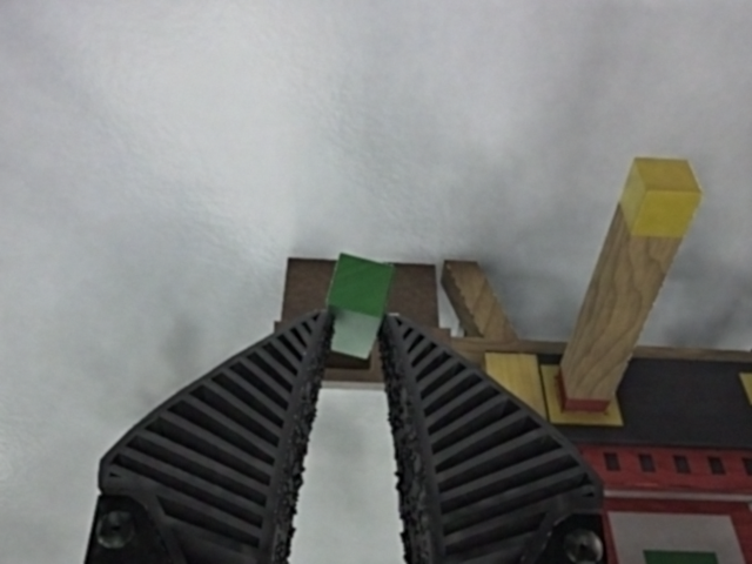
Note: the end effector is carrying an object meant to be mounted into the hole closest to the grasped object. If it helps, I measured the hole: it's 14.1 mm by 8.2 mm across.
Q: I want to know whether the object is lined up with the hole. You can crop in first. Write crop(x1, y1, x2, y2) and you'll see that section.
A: crop(290, 290, 410, 410)
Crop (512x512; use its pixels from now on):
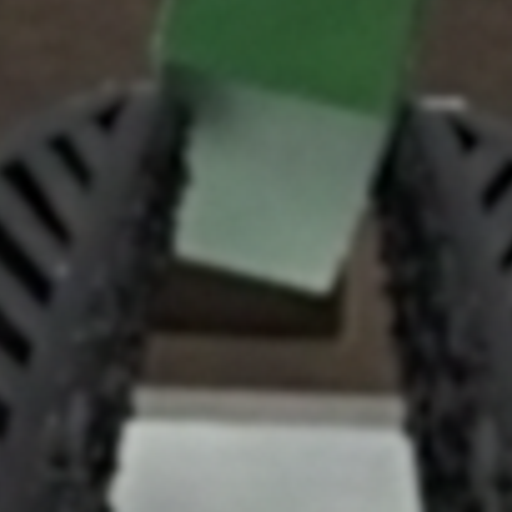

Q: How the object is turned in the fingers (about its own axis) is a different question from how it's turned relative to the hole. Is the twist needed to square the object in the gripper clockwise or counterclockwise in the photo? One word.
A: counterclockwise

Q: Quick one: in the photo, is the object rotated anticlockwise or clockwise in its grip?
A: It's rotated clockwise in its grip.

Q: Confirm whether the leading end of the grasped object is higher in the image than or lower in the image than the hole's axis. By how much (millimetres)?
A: Lower, 2.3 mm

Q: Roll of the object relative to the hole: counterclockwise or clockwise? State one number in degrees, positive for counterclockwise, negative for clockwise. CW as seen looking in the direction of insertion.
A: -12

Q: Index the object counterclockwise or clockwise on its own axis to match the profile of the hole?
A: Counterclockwise

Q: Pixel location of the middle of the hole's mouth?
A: (247, 281)

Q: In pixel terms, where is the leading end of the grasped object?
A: (256, 250)

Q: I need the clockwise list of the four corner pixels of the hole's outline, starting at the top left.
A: (149, 218), (350, 226), (346, 343), (144, 336)

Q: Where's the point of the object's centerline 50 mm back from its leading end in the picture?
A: (282, 98)

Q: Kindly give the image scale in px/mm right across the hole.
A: 14.3

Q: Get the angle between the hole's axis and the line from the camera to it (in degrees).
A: 8°

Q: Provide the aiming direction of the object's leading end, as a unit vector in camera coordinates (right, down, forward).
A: [-0.05, 0.22, 0.97]

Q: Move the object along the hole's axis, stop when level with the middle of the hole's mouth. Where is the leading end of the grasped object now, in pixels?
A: (245, 313)
